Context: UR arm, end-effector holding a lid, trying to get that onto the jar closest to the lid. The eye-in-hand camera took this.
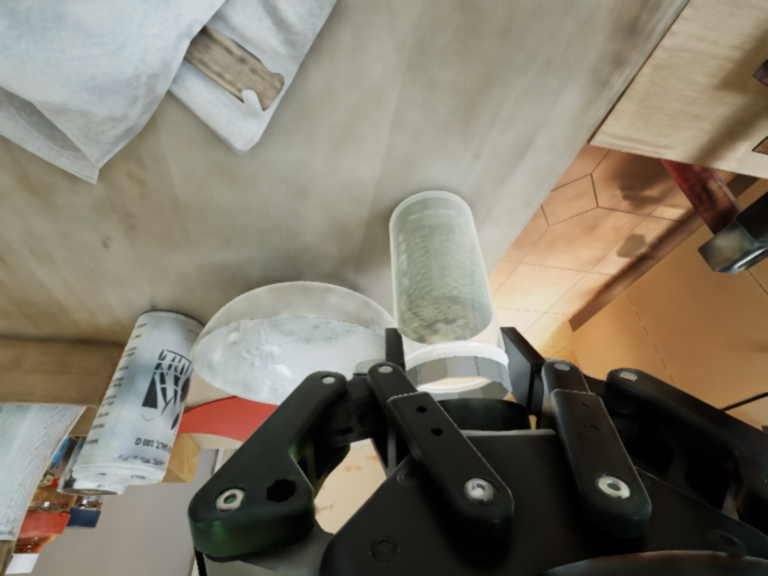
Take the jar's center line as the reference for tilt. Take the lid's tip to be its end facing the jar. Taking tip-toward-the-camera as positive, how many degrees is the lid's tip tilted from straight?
3 degrees

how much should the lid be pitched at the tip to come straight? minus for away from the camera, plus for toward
-3°

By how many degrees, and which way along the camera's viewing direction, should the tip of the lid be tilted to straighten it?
3° away from the camera

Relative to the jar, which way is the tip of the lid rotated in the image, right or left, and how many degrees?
Right, 2 degrees

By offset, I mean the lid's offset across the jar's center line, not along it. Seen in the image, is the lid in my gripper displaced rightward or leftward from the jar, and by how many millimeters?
Rightward, 1 mm

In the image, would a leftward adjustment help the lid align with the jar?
Yes
